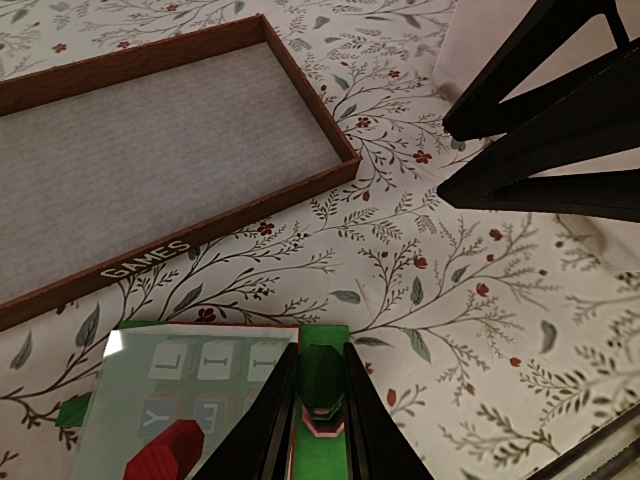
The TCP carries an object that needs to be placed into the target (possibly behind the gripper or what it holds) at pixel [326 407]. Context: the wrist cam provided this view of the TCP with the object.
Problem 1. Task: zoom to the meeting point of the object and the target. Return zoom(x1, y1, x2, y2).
zoom(160, 250, 390, 480)
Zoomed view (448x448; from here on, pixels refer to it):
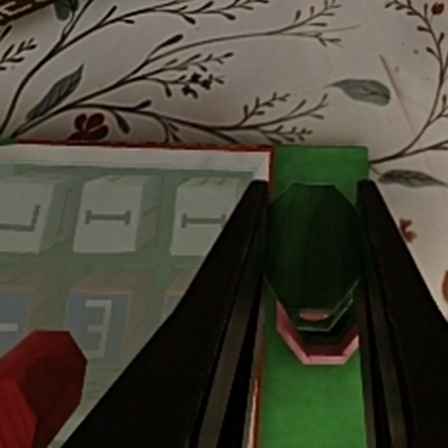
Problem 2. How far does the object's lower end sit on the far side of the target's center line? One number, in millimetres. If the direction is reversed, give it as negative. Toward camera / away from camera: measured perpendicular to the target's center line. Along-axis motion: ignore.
-11.4
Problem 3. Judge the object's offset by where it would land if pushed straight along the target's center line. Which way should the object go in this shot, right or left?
It should go right.
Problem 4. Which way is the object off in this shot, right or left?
It's off to the left.
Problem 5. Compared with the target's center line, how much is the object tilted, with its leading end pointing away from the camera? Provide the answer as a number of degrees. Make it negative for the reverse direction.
25
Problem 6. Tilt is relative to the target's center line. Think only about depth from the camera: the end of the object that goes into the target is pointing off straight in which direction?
Away from the camera
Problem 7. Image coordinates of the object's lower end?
(314, 285)
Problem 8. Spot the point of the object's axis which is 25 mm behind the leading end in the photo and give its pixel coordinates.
(313, 271)
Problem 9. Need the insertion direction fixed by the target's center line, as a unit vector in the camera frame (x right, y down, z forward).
[-0.03, 0.31, 0.95]
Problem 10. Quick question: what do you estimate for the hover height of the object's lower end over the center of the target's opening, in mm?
14.1
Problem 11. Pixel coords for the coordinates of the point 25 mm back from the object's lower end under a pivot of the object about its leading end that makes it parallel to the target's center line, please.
(318, 323)
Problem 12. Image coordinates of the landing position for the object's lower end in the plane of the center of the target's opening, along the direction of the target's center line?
(313, 269)
